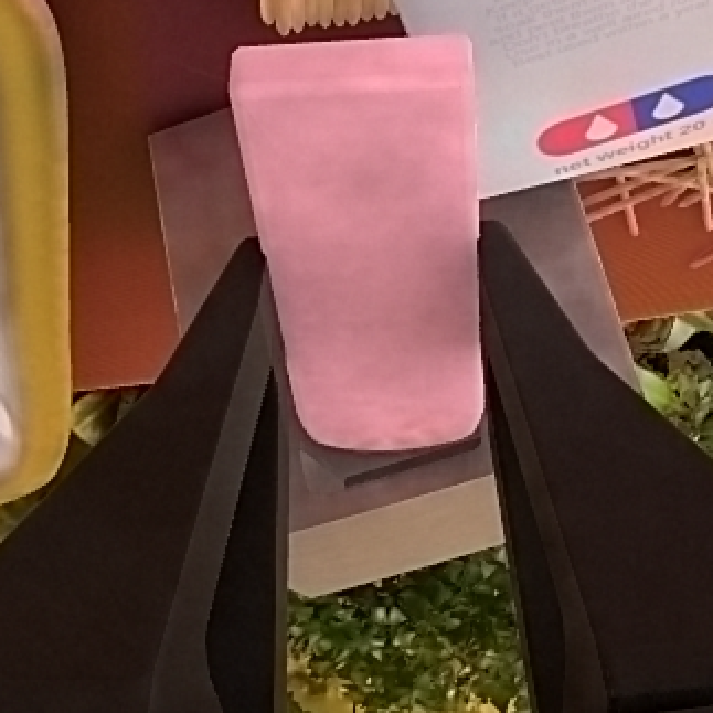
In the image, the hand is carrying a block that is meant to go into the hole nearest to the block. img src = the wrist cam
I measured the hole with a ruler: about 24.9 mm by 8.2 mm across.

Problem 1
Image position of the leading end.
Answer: (394, 432)
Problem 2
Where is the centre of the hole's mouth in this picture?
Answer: (389, 445)
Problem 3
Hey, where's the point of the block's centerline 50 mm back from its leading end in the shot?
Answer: (363, 175)
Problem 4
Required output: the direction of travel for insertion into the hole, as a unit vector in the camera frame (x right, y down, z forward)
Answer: [0.24, 0.49, 0.84]
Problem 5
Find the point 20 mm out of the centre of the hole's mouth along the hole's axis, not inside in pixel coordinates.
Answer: (346, 404)
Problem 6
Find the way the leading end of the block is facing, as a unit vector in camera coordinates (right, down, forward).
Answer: [0.05, 0.73, 0.68]
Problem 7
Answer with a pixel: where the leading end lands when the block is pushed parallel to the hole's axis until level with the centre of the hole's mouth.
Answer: (402, 440)
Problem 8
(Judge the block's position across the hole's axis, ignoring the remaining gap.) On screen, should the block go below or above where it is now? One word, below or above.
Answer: below
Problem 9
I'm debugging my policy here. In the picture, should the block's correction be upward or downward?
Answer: Downward
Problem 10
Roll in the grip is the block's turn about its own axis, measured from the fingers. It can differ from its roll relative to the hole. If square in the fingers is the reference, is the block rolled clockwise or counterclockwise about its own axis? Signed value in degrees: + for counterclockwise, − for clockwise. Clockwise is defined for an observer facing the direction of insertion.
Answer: -2
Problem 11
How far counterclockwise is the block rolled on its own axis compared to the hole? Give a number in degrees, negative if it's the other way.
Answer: -9
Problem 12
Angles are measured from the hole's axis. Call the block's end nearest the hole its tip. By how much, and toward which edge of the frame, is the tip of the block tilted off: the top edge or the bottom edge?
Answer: 17° toward the bottom edge
